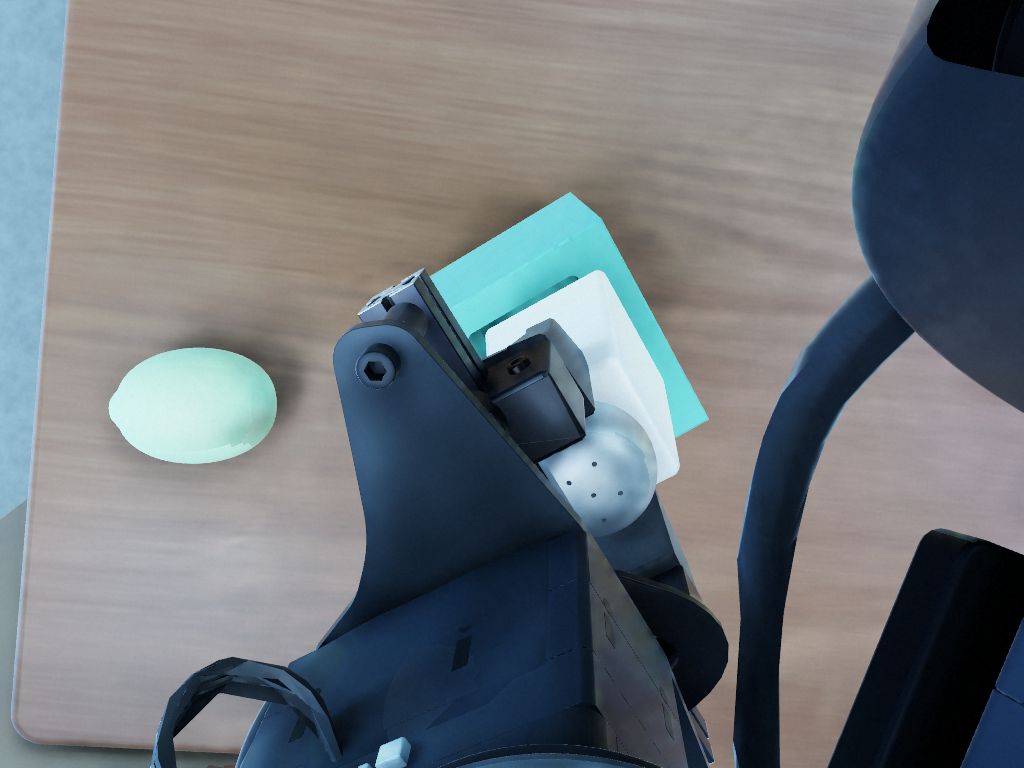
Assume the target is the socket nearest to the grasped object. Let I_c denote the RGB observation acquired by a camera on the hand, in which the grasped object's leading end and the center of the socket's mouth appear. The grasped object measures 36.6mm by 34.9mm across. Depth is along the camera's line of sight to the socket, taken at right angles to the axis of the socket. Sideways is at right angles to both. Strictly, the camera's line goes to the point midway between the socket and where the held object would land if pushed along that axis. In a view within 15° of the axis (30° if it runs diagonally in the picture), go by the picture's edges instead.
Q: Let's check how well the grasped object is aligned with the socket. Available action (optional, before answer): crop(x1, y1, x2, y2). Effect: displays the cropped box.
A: crop(380, 160, 810, 590)
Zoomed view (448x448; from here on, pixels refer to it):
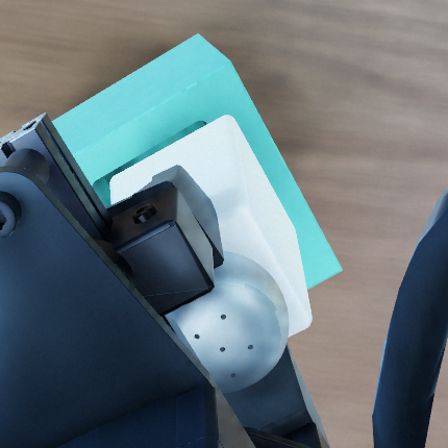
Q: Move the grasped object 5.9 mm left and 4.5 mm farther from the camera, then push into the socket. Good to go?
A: Not yet. Tilt the grasped object's tail end 6° right, pivoting on its leading end. Then make that move, and push it straight in.
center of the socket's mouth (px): (179, 207)
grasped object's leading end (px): (203, 205)
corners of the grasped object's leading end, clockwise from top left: (106, 178), (230, 110), (297, 233), (178, 293)
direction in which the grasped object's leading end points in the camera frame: [0.03, -0.36, 0.93]
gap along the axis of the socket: 17.8 mm
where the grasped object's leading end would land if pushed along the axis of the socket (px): (193, 185)
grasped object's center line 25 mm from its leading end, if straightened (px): (219, 241)
